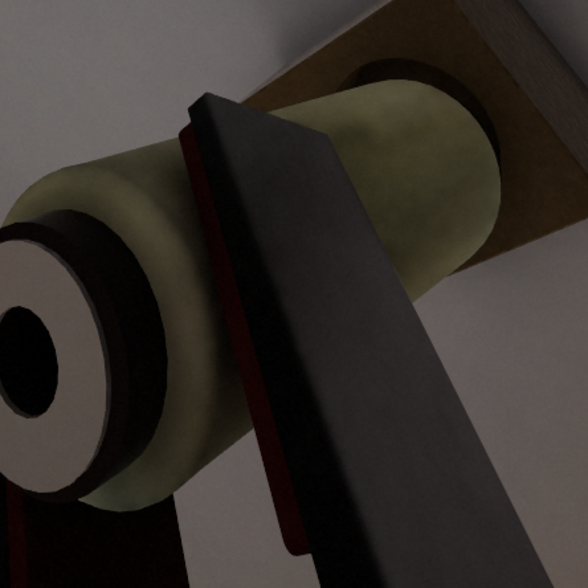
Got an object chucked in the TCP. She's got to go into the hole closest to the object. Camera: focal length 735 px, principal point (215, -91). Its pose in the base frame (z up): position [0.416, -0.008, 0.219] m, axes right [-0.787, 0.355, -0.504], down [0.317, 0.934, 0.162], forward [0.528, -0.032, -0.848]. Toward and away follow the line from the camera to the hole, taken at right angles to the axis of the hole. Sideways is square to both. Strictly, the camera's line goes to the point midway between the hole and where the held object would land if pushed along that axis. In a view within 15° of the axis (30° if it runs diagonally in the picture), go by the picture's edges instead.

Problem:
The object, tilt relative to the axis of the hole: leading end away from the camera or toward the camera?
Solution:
Away

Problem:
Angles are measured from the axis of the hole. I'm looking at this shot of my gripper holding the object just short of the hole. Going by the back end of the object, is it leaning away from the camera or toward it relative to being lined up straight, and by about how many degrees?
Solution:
Toward the camera, 12°

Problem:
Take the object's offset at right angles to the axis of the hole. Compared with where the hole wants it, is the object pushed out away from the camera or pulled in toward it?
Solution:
Pulled in

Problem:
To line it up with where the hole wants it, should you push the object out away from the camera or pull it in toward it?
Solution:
Push out

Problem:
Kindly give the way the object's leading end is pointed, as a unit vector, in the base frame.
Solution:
[0.02, 0.29, -0.96]

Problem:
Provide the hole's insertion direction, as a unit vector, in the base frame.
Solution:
[0.00, 0.00, -1.00]

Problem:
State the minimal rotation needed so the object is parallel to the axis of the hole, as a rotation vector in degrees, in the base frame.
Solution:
[-17, 1, 0]

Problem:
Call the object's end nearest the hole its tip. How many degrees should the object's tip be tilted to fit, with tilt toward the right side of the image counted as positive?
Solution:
-12°

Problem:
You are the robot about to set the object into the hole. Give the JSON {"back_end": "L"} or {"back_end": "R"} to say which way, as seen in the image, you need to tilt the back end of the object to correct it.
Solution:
{"back_end": "R"}

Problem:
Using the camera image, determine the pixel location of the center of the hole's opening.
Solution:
(409, 141)

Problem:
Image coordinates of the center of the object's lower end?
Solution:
(416, 167)

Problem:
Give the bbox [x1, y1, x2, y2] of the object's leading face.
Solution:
[341, 83, 501, 255]

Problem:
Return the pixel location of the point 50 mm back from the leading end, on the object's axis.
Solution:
(321, 213)

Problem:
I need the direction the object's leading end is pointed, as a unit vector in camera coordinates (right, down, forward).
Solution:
[0.57, 0.12, 0.81]

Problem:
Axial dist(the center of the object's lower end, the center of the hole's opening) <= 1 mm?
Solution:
No

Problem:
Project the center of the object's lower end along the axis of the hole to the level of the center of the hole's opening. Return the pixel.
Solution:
(430, 143)

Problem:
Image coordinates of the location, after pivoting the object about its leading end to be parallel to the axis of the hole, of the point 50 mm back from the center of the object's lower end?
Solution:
(341, 295)
